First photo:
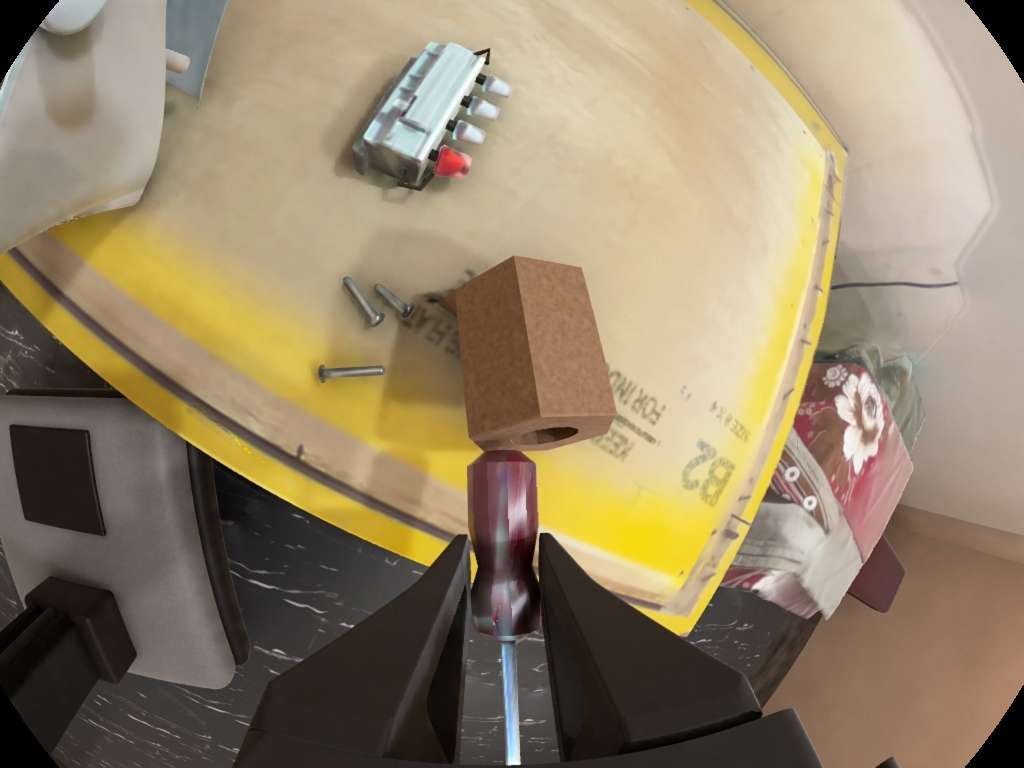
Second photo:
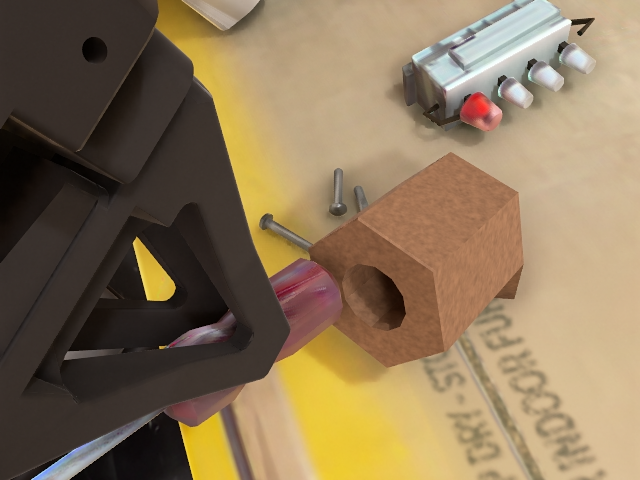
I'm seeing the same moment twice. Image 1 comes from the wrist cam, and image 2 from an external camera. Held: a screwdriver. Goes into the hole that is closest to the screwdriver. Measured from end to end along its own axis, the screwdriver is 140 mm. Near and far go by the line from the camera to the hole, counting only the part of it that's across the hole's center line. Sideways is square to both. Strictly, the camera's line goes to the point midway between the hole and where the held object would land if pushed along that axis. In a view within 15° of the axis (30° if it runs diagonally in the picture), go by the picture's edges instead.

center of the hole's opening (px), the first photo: (544, 436)
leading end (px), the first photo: (501, 452)
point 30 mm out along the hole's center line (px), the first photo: (559, 532)
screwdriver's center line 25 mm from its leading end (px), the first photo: (504, 536)
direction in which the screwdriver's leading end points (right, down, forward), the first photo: [-0.03, -0.95, 0.31]
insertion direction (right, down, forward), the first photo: [-0.13, -0.93, 0.35]
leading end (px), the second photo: (325, 283)
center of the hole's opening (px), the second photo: (372, 297)
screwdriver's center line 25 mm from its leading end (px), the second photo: (260, 329)
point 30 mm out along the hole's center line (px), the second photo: (304, 358)
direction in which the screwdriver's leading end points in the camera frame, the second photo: [0.69, -0.45, 0.56]
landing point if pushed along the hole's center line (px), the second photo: (332, 277)
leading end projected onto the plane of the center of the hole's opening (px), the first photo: (500, 440)
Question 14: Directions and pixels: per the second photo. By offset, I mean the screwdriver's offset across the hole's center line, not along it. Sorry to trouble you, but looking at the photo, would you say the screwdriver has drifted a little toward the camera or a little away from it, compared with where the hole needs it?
away
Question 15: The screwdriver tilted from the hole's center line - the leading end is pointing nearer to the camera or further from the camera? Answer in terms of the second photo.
nearer
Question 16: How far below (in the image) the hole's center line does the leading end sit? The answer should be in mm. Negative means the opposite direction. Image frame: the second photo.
-11.8
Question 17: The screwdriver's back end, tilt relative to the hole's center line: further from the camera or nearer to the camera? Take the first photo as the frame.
further
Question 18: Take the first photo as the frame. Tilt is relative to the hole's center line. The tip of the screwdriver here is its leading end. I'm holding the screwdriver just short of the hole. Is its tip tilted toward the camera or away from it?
Toward the camera.
